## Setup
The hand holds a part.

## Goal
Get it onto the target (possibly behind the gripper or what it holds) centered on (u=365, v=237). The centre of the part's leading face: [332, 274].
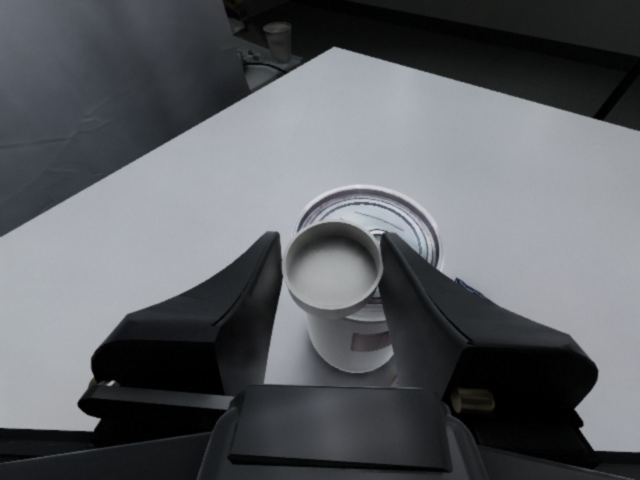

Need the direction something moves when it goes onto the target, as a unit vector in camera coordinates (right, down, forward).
[0.04, 0.59, 0.80]
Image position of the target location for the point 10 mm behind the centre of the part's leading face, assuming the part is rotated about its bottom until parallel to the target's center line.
[332, 261]
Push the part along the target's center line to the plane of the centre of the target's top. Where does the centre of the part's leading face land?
[332, 283]
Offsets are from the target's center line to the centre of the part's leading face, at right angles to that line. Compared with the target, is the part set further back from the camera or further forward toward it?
Further forward
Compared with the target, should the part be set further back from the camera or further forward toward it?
Further back
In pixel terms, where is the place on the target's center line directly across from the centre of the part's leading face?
[367, 226]
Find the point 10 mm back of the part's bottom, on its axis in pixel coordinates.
[332, 261]
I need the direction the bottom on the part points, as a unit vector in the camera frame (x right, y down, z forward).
[0.03, 0.59, 0.81]
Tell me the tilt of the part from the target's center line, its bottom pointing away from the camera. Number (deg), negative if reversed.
0
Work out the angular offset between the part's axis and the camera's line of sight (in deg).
29 deg
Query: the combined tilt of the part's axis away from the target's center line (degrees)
1 deg
